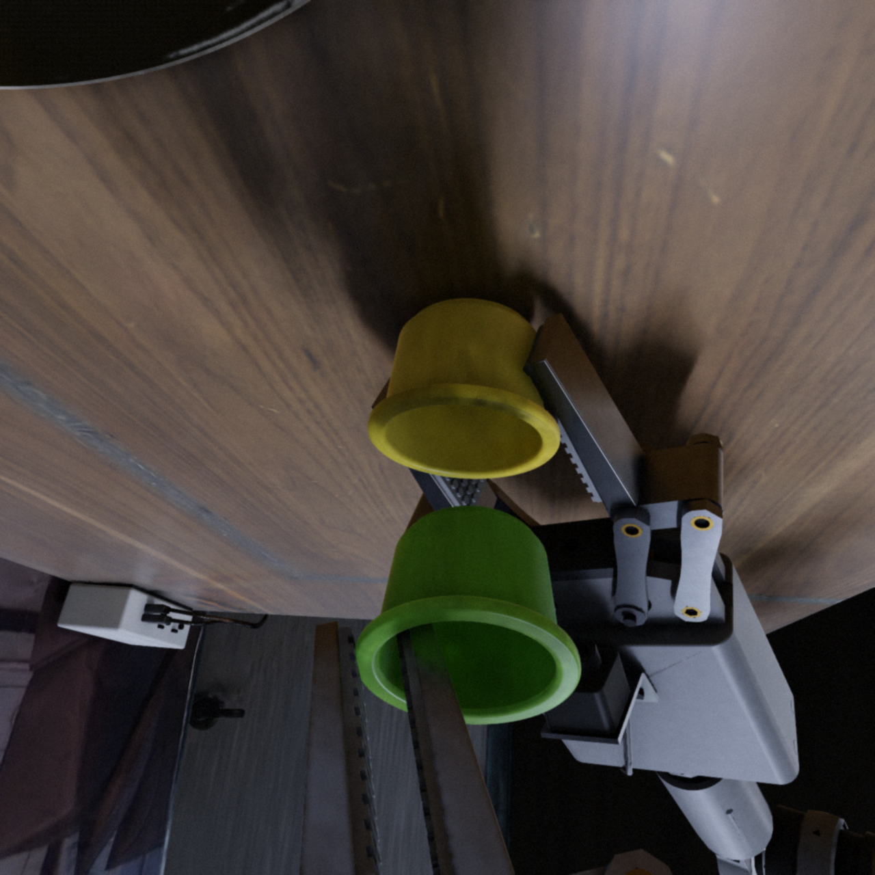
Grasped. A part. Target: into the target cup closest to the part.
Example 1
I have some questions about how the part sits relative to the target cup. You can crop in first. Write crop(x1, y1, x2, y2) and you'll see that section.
crop(330, 330, 760, 760)
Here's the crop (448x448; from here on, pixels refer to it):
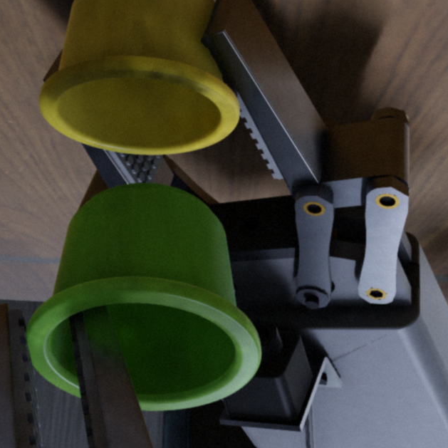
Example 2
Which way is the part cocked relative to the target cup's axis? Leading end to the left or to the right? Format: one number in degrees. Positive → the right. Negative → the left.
0
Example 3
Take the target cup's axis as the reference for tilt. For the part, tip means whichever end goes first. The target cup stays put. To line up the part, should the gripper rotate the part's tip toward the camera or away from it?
Rotate the tip 24° toward the camera.
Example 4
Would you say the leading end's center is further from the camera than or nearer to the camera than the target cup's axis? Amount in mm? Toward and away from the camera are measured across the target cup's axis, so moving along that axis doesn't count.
0 mm
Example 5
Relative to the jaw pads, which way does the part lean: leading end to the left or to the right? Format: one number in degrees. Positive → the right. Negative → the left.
15
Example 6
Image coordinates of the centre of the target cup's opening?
(137, 117)
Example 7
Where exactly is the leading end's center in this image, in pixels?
(146, 231)
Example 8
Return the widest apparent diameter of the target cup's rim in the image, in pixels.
164 px
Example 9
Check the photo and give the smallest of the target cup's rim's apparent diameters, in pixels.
70 px
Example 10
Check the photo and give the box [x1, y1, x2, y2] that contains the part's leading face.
[75, 182, 218, 273]
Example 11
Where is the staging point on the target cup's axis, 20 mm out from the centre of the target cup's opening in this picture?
(133, 186)
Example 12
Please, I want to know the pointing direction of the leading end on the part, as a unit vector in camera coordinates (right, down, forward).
[0.07, -0.65, 0.75]
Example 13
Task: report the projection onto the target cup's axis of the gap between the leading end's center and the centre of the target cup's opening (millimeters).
32 mm
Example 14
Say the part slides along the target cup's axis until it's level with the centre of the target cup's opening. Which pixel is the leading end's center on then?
(151, 118)
